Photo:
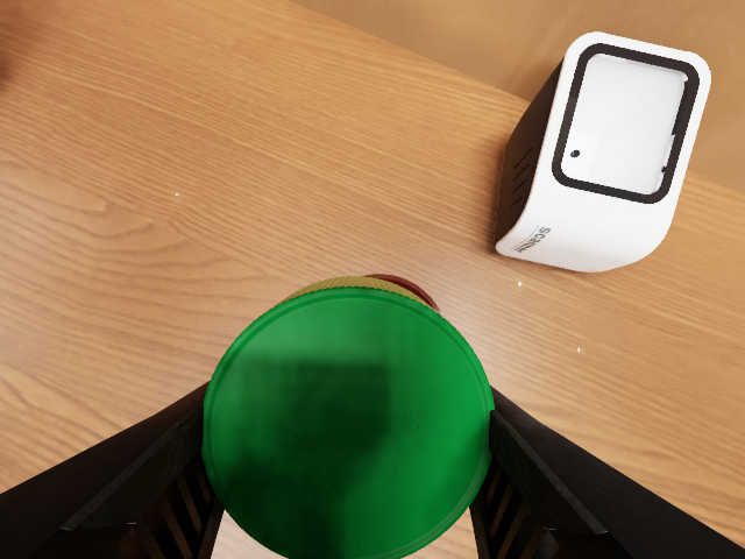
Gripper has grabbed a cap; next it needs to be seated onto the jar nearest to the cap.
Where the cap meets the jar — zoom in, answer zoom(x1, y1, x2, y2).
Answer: zoom(150, 159, 550, 559)
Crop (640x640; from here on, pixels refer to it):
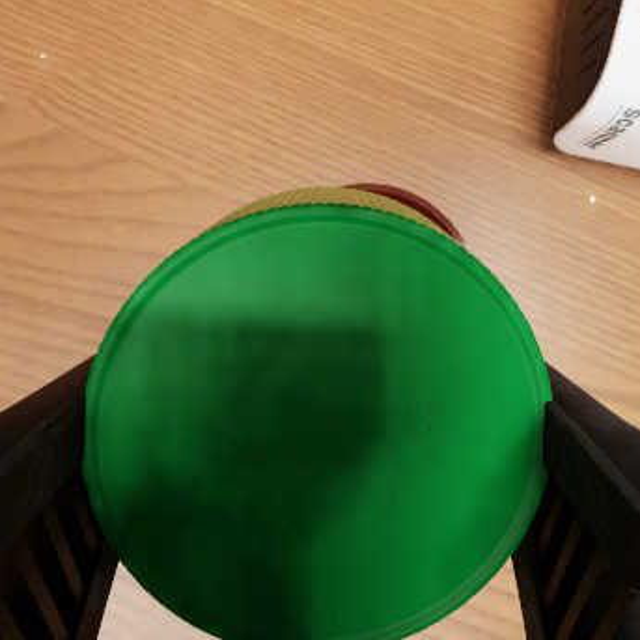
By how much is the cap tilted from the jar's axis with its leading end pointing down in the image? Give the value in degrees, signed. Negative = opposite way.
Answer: -19
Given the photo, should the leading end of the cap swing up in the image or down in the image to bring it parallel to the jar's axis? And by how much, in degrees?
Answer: Down, 19 deg
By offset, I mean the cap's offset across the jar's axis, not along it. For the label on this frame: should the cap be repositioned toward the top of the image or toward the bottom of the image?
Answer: Top
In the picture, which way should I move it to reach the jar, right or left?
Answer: right
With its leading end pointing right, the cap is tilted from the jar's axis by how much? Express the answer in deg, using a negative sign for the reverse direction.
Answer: +1
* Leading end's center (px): (326, 362)
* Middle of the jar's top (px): (369, 291)
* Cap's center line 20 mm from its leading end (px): (323, 422)
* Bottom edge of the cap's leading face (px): (323, 527)
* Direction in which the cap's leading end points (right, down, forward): [-0.05, -0.08, 1.00]
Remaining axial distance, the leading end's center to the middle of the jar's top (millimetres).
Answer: Can't tell exactly from nearly end-on: probably 22 to 35 mm. A side view would help.
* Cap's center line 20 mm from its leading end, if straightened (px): (326, 376)
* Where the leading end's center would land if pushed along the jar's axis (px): (326, 350)
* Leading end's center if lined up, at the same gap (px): (382, 285)
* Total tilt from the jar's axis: 19 deg
